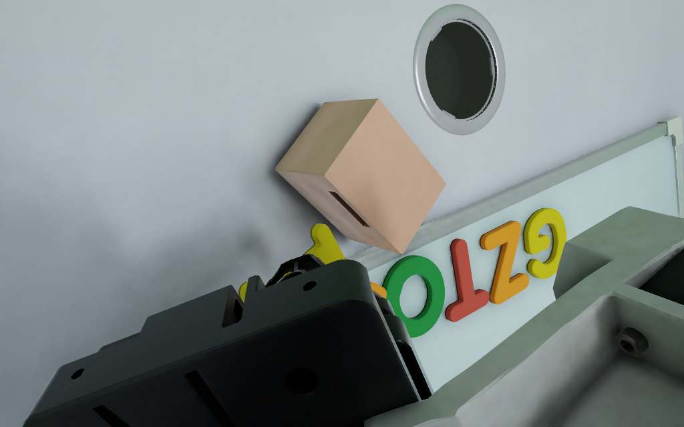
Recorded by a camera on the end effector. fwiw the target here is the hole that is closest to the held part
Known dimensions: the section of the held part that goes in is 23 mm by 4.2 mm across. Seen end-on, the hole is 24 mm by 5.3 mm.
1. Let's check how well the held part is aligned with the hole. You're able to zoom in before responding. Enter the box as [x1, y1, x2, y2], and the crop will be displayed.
[310, 170, 420, 280]
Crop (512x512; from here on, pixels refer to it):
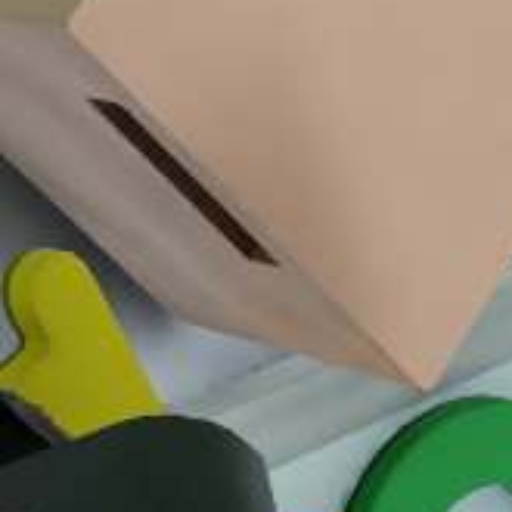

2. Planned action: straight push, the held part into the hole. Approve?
No. Tilt the held part's back end 12° to the right and 18° further from the camera, pivoting on its leading end. Shift the held part 2.8 mm to the left. Then slide it straight in.

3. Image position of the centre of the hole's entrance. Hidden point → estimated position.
(186, 184)

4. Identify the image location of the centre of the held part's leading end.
(120, 343)

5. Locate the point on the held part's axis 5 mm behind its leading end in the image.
(82, 378)

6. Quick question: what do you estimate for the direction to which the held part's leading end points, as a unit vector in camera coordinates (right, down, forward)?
[0.63, -0.56, 0.54]

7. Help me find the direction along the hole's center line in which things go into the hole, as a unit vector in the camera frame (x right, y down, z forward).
[0.54, -0.80, 0.27]

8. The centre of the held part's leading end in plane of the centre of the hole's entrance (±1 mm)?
no

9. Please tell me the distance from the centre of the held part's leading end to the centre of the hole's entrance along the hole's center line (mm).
14.9

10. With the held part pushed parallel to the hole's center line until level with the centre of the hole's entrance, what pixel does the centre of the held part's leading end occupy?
(213, 204)

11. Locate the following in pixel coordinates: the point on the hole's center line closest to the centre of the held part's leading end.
(93, 323)
